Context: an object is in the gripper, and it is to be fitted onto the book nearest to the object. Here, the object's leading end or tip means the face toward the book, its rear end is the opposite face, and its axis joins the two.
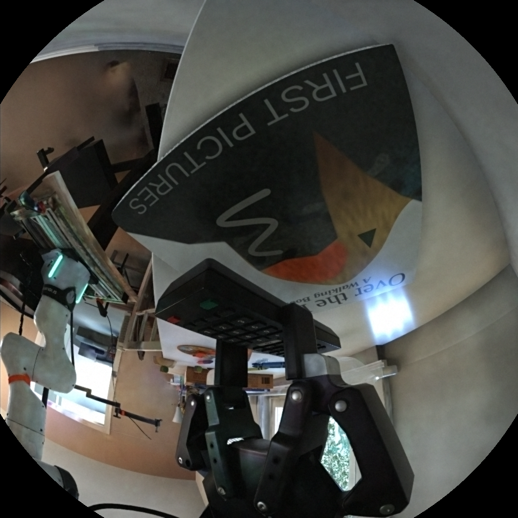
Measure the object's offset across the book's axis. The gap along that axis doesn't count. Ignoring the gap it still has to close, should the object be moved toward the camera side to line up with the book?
Yes
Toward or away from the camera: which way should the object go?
Toward the camera
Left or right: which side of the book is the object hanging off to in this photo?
left
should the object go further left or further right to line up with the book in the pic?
further right
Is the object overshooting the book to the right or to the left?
left
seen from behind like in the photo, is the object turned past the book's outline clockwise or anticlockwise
anticlockwise
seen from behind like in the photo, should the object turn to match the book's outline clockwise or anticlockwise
clockwise
